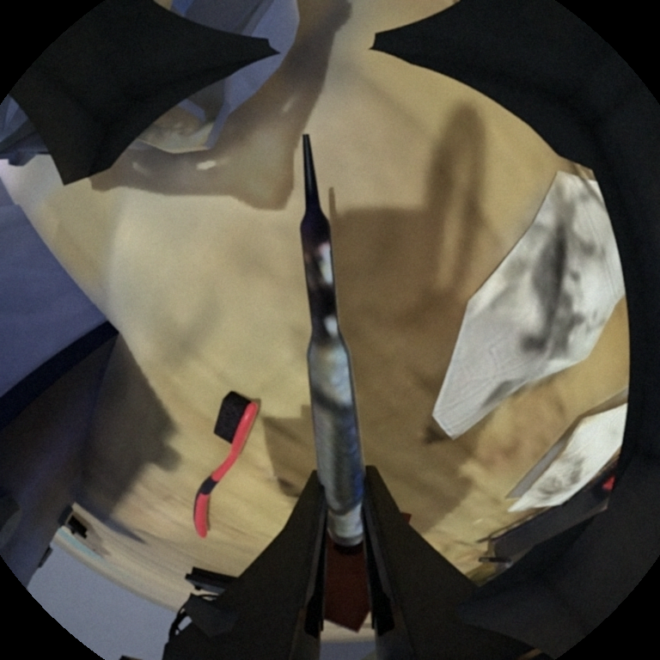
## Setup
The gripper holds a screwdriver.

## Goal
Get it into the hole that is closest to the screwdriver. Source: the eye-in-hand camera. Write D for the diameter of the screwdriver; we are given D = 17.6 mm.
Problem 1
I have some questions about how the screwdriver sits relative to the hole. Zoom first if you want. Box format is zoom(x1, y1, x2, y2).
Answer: zoom(270, 430, 430, 590)
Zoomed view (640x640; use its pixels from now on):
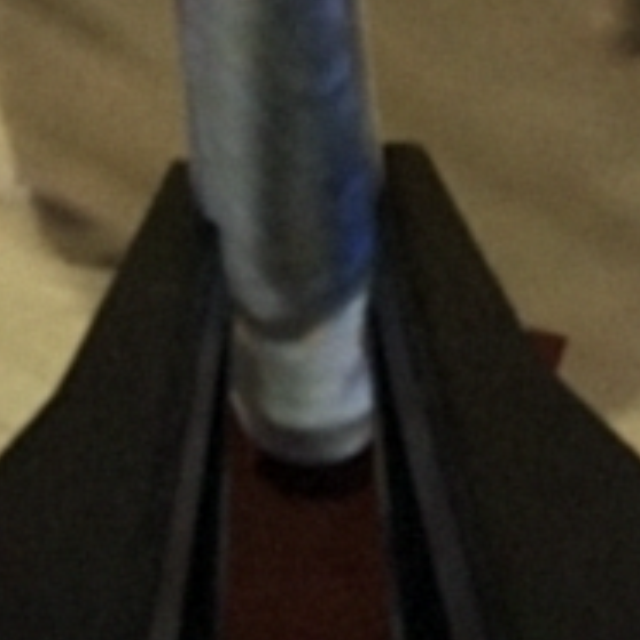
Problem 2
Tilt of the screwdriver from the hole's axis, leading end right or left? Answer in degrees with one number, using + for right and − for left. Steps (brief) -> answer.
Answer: Leading end at [312, 401]
50 mm back along its center line: [284, 158]
If it were straight, that would be at [283, 157]
The difference has a component of 1.3 px right
At about 12.13 px/mm, that's 1.3 / 12.13 = 0.1 mm
Its rear end leans asin(0.1 / 50) = 0° that way
So: 0
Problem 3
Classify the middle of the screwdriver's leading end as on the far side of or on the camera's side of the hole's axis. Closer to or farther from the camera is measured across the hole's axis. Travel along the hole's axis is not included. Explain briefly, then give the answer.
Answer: Leading end at [312, 401], hole at [320, 437]
Gap along the axis ≈ 22.1 mm
Pushed straight in, it lands at [320, 466]
Its miss has a component of 28.5 px towards the camera
Scale that way ≈ 6.38 px/mm
Offset = 28.5 / 6.38 = 4.5 mm
So: camera's side
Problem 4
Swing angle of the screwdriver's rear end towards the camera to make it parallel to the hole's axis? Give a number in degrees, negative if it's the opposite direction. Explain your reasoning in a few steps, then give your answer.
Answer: If it were straight, the screwdriver would be seen about 25° from end-on
It's seen about 25° from end-on
Its rear end leans 25 - 25 = 0°
So: 0
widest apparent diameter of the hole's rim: 148 px
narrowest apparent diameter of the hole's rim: 122 px
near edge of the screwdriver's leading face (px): [319, 464]
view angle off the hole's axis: 23 degrees
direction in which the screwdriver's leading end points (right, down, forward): [0.09, 0.91, 0.39]
